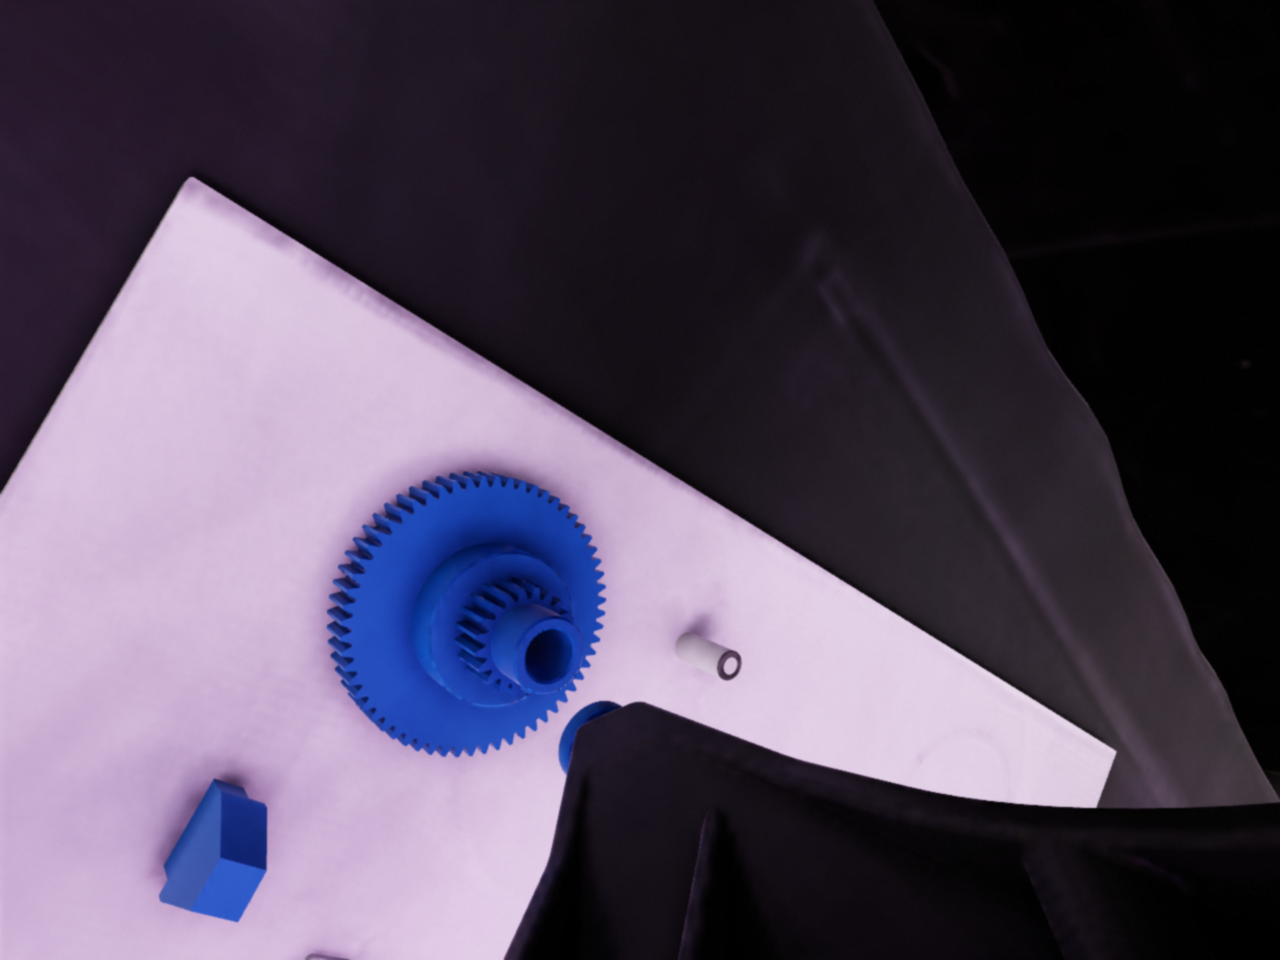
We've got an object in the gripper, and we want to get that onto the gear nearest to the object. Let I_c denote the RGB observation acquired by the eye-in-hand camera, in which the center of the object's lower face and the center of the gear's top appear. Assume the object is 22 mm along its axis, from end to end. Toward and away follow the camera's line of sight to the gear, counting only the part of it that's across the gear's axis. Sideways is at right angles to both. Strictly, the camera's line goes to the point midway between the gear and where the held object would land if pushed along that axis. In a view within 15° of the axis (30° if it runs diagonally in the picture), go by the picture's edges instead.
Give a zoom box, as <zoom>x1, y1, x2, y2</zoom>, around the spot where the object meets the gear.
<zoom>470, 600, 710, 840</zoom>
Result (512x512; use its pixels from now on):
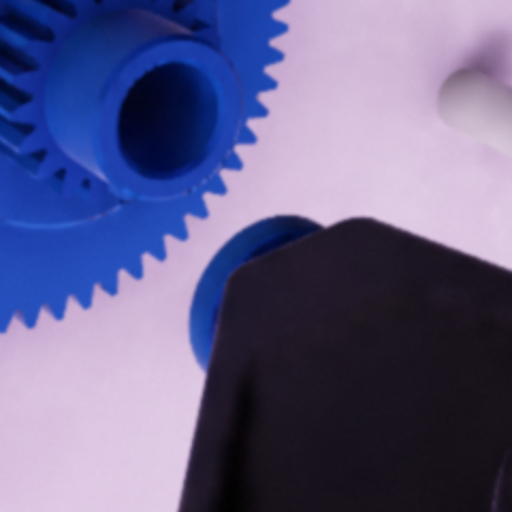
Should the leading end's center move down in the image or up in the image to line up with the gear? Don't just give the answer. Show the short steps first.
Leading end at (267, 302), gear at (171, 119)
Gap along the axis ≈ 23.4 mm
Pushed straight on, it lands at (132, 209)
Its miss has a component of 97.4 px down in the image
Scale that way ≈ 11.57 px/mm
Offset = 97.4 / 11.57 = 8.4 mm
Answer: up
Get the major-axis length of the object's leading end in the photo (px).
190 px
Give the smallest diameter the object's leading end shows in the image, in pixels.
145 px
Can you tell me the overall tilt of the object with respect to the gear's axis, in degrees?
1°
